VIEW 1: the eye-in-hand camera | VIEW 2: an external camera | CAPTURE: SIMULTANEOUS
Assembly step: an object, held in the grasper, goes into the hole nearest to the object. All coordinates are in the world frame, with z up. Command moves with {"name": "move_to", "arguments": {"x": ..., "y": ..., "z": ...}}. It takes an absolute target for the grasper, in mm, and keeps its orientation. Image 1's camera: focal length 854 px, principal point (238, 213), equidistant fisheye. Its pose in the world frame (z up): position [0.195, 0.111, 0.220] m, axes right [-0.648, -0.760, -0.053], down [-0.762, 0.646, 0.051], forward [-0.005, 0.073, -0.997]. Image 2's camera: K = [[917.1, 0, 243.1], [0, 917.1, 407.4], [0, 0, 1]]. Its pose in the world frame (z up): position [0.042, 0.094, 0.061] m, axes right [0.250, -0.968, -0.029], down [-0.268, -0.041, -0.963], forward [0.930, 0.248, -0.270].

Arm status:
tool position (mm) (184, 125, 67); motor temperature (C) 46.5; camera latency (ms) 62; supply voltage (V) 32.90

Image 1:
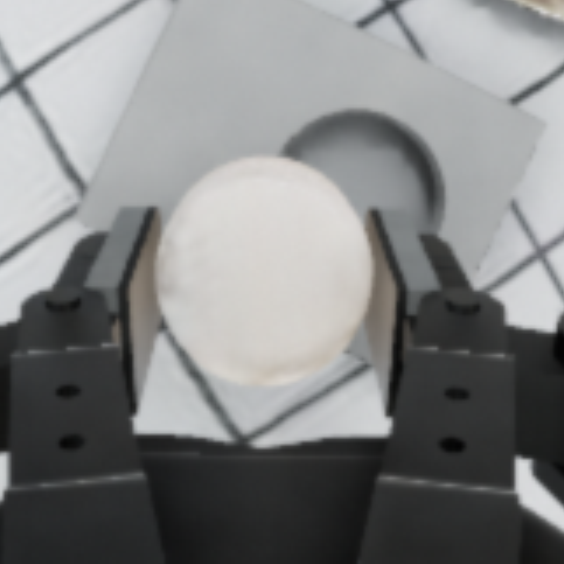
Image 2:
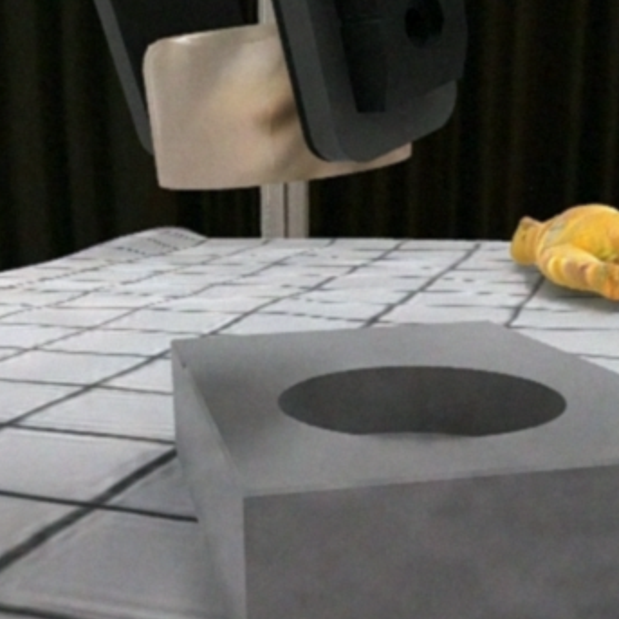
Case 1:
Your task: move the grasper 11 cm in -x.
{"name": "move_to", "arguments": {"x": 74, "y": 125, "z": 67}}

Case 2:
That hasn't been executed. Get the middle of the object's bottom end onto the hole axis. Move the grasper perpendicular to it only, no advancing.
{"name": "move_to", "arguments": {"x": 178, "y": 103, "z": 67}}
